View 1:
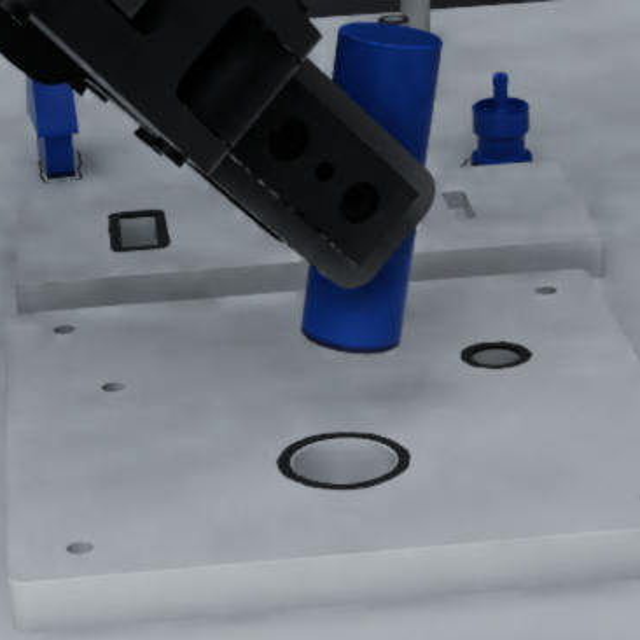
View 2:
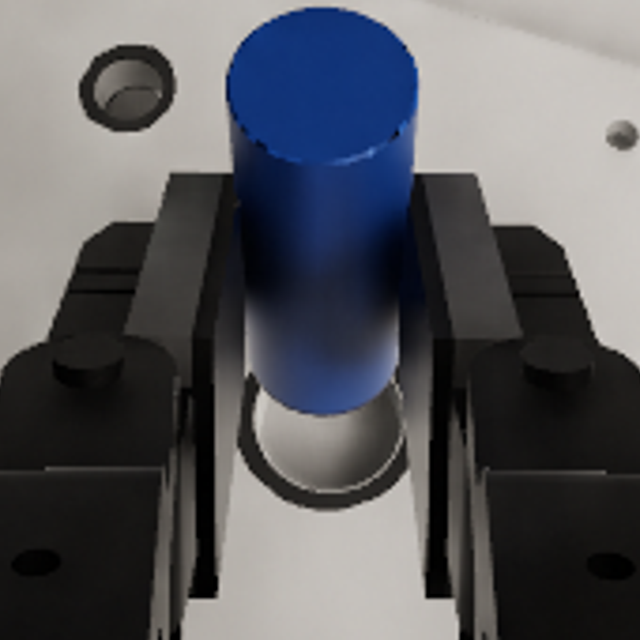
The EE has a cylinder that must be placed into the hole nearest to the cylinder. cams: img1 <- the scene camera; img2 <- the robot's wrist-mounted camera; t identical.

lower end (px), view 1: (350, 337)
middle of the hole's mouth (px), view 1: (344, 460)
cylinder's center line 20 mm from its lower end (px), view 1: (366, 217)
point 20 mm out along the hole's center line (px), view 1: (339, 346)
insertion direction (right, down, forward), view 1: [0.05, 0.91, 0.41]
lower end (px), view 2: (323, 348)
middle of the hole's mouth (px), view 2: (329, 417)
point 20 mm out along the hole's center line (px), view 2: (327, 370)
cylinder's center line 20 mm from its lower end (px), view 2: (323, 255)
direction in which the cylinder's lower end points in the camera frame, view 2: [0.00, 0.58, 0.81]
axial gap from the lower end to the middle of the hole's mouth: 20.8 mm
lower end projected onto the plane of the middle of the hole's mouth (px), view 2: (326, 398)
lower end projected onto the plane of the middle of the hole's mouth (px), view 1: (355, 456)

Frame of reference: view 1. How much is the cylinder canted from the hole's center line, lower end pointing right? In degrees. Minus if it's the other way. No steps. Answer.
-9.4

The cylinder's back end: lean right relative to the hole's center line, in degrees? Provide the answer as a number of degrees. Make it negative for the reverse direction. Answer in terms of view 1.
9.4

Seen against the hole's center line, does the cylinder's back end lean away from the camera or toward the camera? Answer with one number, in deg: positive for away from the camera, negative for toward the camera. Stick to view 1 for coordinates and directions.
3.6

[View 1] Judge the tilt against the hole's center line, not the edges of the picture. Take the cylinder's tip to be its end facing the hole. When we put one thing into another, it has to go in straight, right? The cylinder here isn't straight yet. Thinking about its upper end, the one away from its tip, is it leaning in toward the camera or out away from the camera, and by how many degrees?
Out away from the camera, 3.6 degrees.

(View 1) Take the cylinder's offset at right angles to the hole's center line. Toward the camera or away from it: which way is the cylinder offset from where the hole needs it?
Away

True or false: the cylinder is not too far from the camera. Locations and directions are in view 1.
False
